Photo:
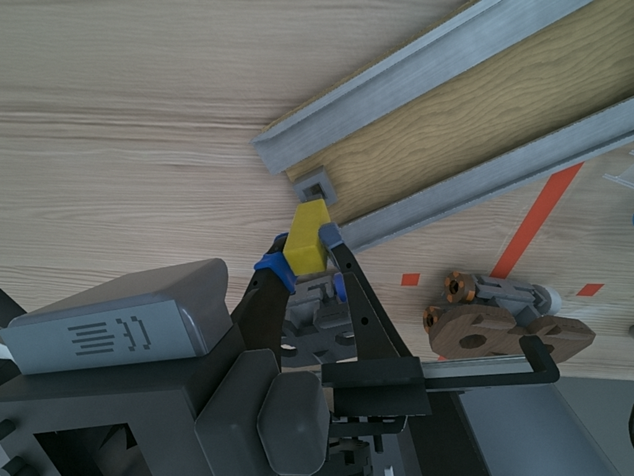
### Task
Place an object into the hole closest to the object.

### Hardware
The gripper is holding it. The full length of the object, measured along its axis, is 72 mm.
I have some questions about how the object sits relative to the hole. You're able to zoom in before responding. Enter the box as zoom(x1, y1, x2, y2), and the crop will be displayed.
zoom(260, 160, 360, 260)
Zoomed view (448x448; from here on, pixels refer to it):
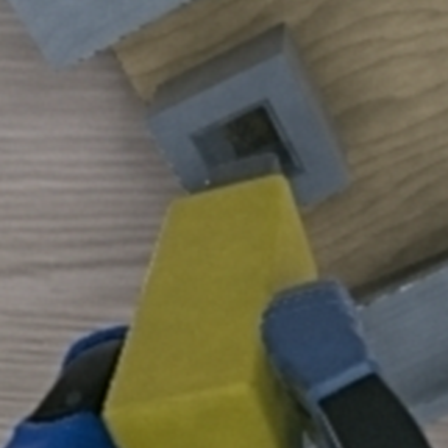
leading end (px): (254, 182)
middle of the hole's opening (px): (247, 154)
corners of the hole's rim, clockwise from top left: (191, 136), (265, 100), (303, 171), (230, 204)
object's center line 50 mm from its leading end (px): (221, 352)
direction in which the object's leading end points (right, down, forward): [0.09, -0.60, 0.79]
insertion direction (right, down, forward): [0.05, -0.56, 0.82]
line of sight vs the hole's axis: 24°
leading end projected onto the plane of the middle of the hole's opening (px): (256, 167)
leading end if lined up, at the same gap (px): (245, 168)
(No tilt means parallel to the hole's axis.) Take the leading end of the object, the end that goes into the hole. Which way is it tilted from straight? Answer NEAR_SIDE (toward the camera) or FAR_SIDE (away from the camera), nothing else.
NEAR_SIDE
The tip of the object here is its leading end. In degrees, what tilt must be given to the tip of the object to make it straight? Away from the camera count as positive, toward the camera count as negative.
+3°
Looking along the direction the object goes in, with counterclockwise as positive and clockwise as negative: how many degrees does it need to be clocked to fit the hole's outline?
10°
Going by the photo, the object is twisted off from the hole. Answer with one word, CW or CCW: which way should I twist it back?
CCW
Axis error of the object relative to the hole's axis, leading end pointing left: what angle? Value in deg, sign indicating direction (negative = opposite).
-2
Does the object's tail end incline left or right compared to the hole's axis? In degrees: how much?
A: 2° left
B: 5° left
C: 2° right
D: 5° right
A
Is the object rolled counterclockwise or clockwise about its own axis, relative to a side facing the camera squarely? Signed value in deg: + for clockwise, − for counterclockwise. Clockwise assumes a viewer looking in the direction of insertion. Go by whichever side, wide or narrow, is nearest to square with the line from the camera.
-28
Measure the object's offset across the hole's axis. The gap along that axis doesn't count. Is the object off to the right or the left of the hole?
It's off to the right.
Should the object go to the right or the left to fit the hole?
It should go to the left.
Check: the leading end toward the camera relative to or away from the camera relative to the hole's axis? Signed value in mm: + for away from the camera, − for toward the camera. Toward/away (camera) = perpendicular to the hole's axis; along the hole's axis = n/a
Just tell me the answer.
+2
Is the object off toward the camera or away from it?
away
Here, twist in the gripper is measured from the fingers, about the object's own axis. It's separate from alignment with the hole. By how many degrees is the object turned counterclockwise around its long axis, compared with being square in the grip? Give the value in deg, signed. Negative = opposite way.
-1
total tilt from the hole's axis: 4°
